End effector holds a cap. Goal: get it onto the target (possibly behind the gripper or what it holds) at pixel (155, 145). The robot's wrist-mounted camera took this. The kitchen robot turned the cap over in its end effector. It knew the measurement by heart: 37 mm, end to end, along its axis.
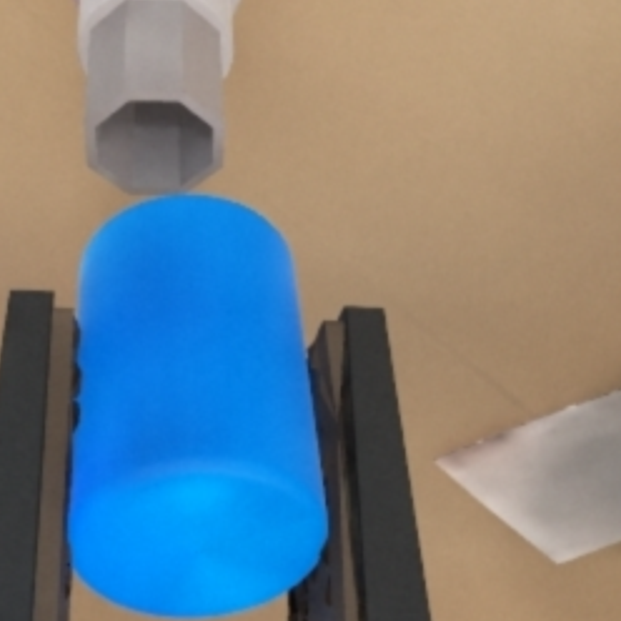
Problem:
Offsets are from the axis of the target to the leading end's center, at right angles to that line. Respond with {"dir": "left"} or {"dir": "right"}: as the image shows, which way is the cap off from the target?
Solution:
{"dir": "right"}
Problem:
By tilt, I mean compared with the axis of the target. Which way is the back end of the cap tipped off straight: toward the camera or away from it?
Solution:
The back end is tipped toward the camera.
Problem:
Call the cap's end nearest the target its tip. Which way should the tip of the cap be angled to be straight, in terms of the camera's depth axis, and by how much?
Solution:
Toward the camera, 6°
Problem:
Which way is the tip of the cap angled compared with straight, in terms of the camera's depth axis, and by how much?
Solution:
Away from the camera, 6°
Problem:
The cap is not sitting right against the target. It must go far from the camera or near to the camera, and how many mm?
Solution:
Far from the camera, by 4 mm.
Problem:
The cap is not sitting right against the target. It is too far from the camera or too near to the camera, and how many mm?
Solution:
Too near to the camera, by 4 mm.
